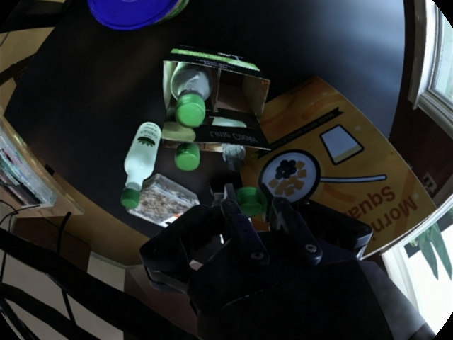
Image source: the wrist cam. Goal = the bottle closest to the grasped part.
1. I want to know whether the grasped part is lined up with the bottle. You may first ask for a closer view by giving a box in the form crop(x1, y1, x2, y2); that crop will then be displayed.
crop(200, 130, 300, 230)
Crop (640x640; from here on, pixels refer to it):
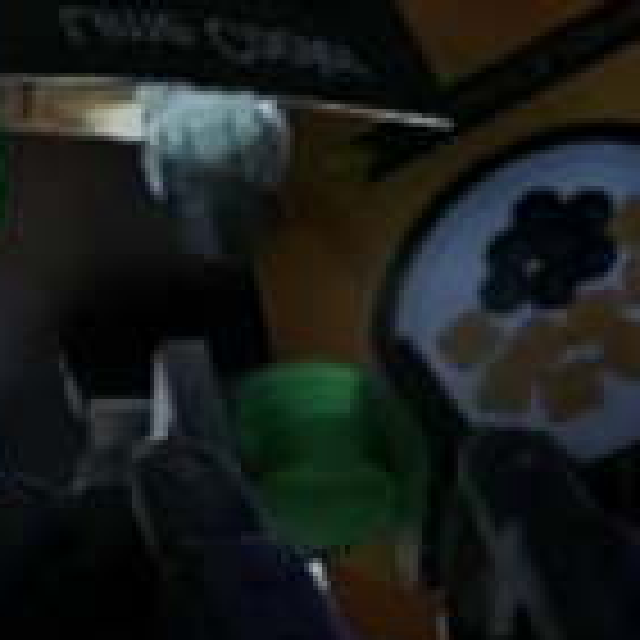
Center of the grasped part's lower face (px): (292, 417)
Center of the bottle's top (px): (231, 219)
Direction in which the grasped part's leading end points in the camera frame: [-0.08, -0.67, 0.74]
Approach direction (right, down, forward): [-0.12, -0.72, 0.68]
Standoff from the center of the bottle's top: 37.9 mm
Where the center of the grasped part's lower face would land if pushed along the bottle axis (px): (249, 229)
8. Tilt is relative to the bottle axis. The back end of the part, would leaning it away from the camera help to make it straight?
Yes
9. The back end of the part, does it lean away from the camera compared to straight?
No
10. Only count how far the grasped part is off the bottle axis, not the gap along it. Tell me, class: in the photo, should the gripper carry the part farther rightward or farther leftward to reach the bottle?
It should carry it farther leftward.
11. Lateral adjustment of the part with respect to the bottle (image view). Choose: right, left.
Left
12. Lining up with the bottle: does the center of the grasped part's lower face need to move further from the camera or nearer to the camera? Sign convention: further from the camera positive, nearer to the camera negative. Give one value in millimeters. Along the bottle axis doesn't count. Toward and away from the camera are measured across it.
-3.2
